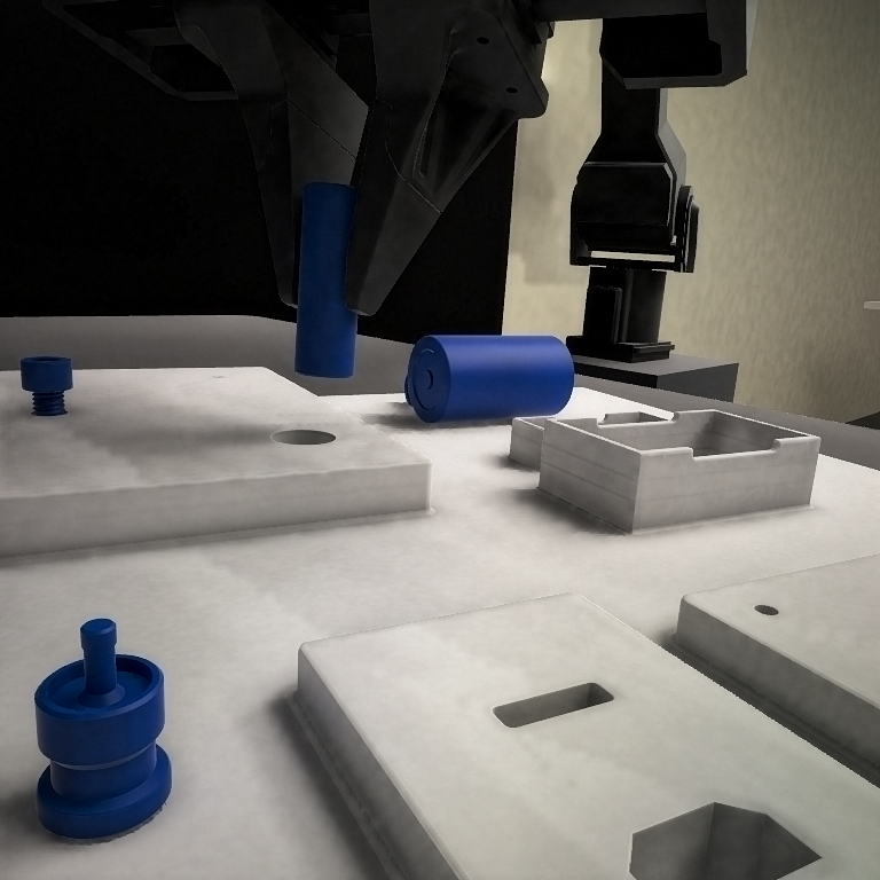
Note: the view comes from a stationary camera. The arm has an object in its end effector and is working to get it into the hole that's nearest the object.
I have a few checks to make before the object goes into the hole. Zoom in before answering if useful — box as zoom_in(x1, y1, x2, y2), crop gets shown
zoom_in(110, 110, 520, 520)
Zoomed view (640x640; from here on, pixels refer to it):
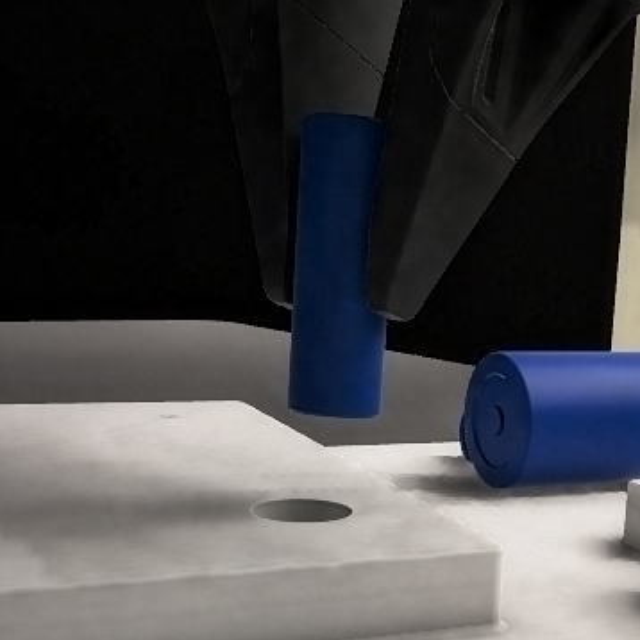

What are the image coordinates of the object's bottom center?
(334, 413)

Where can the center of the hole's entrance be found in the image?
(301, 509)

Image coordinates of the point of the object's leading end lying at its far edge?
(333, 408)

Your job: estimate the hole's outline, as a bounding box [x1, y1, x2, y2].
[251, 498, 351, 521]

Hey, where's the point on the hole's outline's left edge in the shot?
(250, 508)

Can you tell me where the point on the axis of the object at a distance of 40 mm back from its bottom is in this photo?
(348, 176)

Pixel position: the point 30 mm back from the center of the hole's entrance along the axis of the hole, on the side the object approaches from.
(305, 331)

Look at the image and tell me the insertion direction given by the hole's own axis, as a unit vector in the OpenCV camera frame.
[-0.06, 0.97, 0.23]

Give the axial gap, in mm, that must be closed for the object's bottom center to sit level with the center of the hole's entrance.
15.4 mm

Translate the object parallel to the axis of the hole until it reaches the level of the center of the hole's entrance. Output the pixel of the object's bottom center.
(331, 499)

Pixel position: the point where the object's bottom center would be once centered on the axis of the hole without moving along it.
(303, 420)

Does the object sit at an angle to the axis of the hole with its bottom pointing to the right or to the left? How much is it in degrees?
left, 2.0 degrees

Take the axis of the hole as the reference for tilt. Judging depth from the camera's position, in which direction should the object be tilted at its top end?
Toward the camera's position

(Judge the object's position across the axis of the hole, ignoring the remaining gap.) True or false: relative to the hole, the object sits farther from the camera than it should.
True

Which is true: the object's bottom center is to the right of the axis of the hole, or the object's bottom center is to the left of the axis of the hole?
right

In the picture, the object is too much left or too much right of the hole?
Too much right

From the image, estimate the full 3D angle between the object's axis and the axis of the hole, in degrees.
4.2 degrees
